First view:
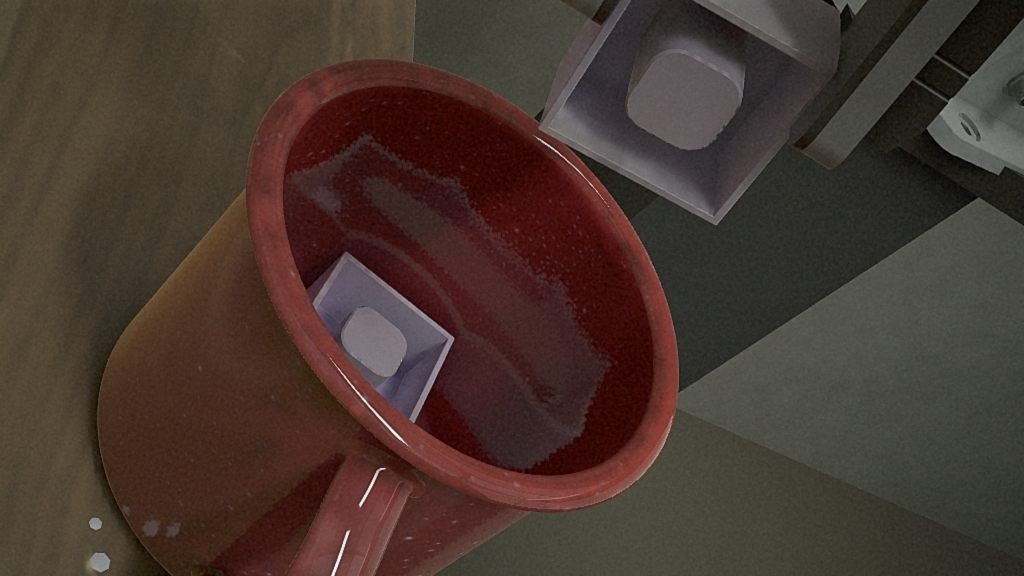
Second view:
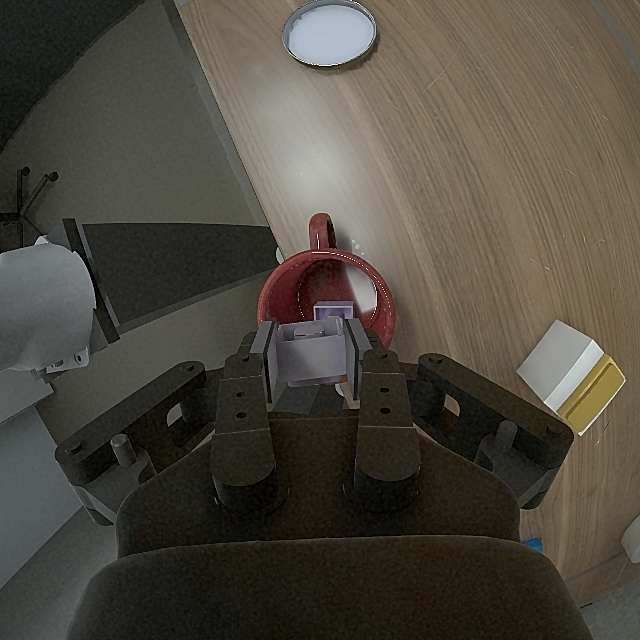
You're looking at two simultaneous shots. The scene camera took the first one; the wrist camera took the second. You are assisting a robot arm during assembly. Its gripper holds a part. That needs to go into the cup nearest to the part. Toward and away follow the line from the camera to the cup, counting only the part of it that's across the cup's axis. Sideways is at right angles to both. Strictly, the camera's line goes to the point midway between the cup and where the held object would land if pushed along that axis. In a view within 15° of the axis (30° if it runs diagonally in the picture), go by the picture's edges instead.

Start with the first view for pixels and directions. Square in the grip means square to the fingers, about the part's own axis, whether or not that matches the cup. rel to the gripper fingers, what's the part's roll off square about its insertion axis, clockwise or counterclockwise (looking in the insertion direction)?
counterclockwise

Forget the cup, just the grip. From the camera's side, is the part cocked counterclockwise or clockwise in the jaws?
counterclockwise

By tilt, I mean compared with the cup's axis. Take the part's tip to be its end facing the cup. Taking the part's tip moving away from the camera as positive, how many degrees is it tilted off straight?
3°

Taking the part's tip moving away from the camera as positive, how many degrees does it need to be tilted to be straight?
-3°

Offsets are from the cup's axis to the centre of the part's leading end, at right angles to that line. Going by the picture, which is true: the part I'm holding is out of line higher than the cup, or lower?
lower

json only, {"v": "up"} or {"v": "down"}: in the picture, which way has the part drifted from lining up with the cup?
{"v": "down"}

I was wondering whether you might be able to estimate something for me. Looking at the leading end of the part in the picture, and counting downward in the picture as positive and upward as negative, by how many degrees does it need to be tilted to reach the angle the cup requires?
-12°

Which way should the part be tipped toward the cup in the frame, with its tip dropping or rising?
rising

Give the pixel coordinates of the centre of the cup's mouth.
[489, 262]

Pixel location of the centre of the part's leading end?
[635, 144]

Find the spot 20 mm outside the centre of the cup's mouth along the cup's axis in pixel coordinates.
[560, 201]

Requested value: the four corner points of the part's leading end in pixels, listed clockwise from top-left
[558, 65], [724, 157], [715, 226], [536, 129]

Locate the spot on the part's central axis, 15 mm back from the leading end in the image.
[685, 74]

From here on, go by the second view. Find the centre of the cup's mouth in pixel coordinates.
[324, 320]

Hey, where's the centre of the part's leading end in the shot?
[311, 338]

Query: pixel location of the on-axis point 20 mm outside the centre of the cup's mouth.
[318, 328]

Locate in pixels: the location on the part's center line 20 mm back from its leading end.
[311, 350]

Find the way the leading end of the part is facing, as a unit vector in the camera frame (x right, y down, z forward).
[-0.04, -0.25, 0.97]

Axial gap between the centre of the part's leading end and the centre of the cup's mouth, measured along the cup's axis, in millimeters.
37.6 mm

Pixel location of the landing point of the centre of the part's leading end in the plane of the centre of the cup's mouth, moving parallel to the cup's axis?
[322, 320]

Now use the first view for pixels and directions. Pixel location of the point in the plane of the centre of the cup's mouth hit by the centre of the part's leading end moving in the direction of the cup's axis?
[494, 265]
